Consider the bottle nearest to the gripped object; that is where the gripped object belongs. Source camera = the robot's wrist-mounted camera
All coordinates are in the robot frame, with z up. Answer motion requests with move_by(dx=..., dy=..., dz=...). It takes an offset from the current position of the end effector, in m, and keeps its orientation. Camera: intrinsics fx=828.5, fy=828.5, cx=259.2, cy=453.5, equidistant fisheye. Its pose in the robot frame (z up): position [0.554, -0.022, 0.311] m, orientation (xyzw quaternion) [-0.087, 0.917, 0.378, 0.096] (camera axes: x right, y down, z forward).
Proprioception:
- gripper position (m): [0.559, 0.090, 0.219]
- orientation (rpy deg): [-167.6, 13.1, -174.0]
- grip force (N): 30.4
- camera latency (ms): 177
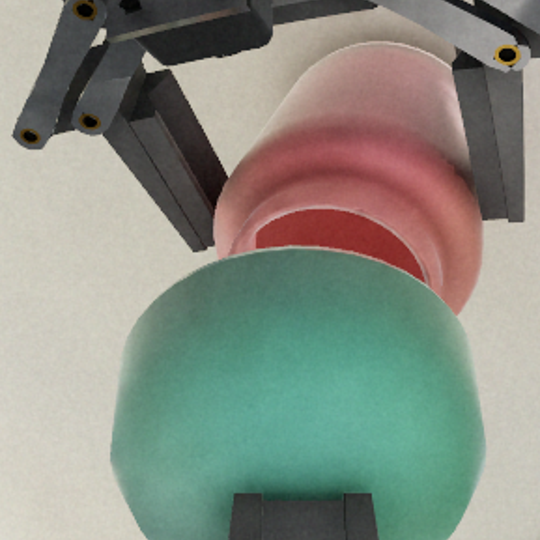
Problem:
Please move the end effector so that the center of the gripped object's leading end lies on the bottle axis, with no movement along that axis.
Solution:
move_by(dx=0.000, dy=0.009, dz=0.000)
